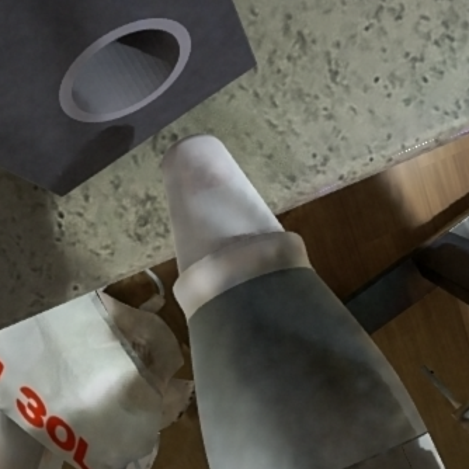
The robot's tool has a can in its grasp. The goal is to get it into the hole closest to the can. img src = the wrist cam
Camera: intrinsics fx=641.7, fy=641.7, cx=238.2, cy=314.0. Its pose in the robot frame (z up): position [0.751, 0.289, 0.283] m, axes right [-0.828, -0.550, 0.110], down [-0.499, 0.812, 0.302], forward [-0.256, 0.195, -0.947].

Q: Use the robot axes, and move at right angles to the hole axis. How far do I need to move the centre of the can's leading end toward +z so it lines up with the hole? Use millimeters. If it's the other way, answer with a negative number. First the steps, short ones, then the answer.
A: Move to the right ≈ -4.1 mm, along [-0.44, -0.90, -0.01]
Move away from the viewer ≈ -7.0 mm, along [-0.40, 0.20, -0.90]
z: -4.1 × -0.01 + -7.0 × -0.9 = 6.3 mm
Final answer: +6.3
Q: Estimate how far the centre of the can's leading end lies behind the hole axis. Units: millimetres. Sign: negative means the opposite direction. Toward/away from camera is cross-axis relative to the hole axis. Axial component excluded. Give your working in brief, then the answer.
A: Leading end at (188, 148), hole at (127, 74)
Gap along the axis ≈ 24.4 mm
Pushed straight in, it lands at (146, 78)
Its miss has a component of 13.5 px away from the viewer
Scale that way ≈ 1.92 px/mm
Offset = 13.5 / 1.92 = 7.0 mm
Final answer: +7.0
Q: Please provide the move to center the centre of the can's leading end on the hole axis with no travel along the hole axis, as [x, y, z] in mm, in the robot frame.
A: [4.6, 2.2, 6.3]
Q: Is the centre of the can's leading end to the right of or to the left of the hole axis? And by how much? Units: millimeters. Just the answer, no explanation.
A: right, 4.1 mm
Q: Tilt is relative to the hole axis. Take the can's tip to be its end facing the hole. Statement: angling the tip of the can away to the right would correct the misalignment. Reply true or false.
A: false
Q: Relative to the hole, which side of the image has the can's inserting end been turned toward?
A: Right
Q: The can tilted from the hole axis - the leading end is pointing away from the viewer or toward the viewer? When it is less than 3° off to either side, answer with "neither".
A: away
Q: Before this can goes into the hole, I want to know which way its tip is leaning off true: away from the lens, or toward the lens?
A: Away from the lens
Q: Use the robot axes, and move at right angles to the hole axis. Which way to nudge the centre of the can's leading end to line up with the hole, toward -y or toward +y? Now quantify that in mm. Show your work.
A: Move to the right ≈ -4.1 mm, along [-0.44, -0.90, -0.01]
Move away from the viewer ≈ -7.0 mm, along [-0.40, 0.20, -0.90]
y: -4.1 × -0.9 + -7.0 × 0.2 = 2.3 mm
Final answer: +y, 2.3 mm
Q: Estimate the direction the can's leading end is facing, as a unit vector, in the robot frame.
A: [0.69, -0.48, -0.55]
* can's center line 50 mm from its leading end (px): (255, 309)
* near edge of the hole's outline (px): (107, 43)
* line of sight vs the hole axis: 60°
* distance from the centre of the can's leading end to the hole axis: 8.1 mm
